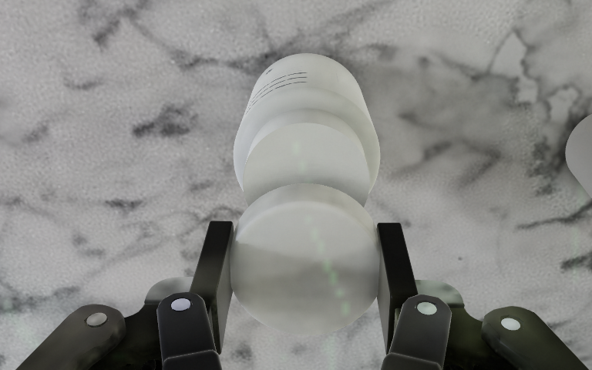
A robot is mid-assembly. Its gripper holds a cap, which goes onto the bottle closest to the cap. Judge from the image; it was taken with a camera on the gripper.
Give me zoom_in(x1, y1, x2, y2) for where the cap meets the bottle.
zoom_in(150, 60, 460, 370)
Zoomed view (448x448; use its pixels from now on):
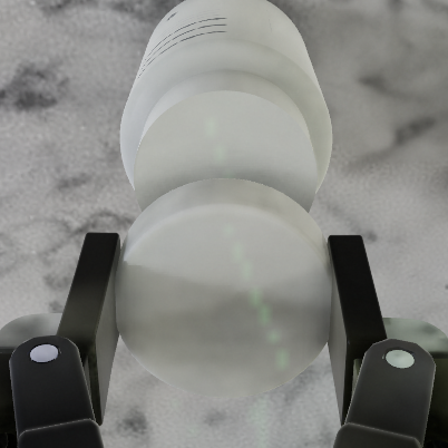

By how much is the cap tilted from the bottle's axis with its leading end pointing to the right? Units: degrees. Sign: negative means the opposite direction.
0.1

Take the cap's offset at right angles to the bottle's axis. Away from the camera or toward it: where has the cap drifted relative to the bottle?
Away from it

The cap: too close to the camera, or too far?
Too far
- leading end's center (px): (224, 274)
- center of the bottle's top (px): (224, 179)
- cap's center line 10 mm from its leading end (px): (224, 298)
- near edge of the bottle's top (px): (226, 90)
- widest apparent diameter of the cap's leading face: 213 px
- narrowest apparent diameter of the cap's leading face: 186 px
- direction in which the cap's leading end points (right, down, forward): [0.03, -0.39, 0.92]
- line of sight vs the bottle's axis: 21.6 deg
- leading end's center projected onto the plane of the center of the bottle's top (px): (225, 257)
